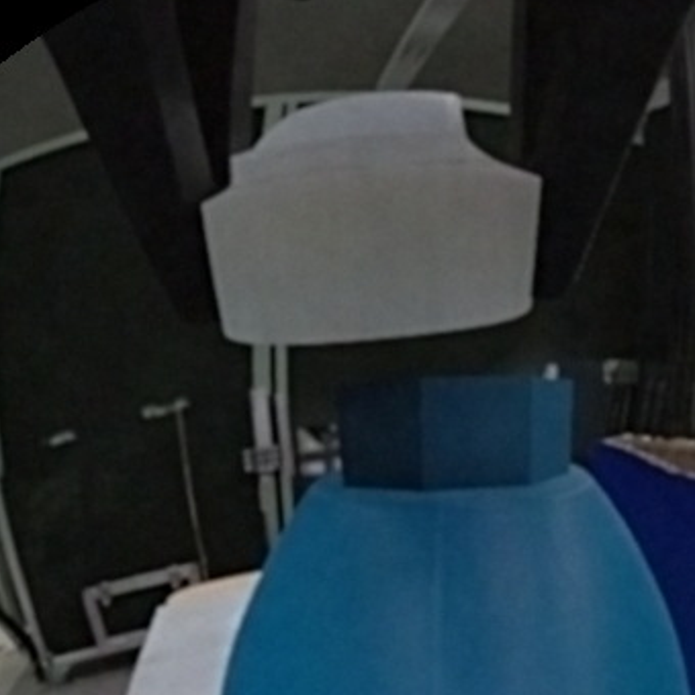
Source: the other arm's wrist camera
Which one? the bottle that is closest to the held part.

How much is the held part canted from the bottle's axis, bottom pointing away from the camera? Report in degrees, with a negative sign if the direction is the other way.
20.4

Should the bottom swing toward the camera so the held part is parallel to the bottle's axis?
Yes

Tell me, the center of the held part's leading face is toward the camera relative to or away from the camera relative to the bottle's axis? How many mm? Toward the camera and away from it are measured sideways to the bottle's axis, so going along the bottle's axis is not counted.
Hard to tell from this view: somewhere between 13 mm toward and 3 mm away. I'd look again from closer, or from another side.
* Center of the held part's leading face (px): [377, 303]
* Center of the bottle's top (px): [448, 378]
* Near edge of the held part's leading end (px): [367, 341]
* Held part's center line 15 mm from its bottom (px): [372, 169]
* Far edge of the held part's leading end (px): [383, 280]
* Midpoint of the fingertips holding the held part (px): [375, 296]
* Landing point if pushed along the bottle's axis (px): [379, 381]
